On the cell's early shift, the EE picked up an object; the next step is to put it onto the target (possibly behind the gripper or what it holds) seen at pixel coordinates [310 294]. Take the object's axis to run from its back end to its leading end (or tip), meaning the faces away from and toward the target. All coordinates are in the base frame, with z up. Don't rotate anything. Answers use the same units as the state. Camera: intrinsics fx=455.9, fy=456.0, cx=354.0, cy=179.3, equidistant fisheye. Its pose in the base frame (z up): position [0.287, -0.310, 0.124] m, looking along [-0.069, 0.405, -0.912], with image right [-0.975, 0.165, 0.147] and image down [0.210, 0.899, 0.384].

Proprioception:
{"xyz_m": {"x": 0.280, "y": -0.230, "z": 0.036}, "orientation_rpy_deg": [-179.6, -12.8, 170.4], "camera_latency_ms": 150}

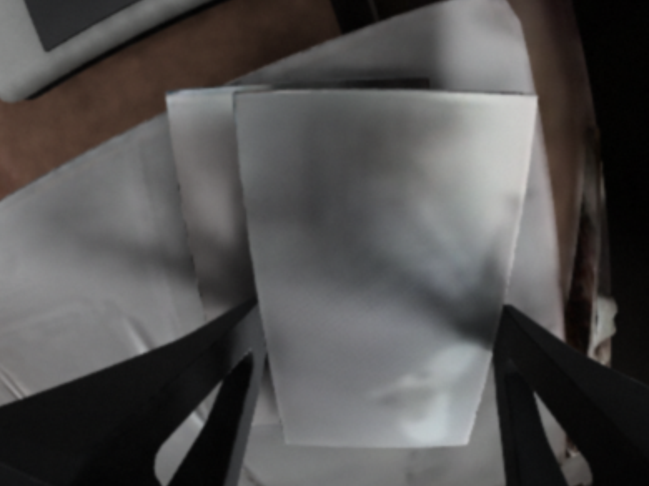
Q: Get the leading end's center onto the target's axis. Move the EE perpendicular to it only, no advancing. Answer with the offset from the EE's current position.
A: {"x": 0.017, "y": -0.002, "z": 0.000}
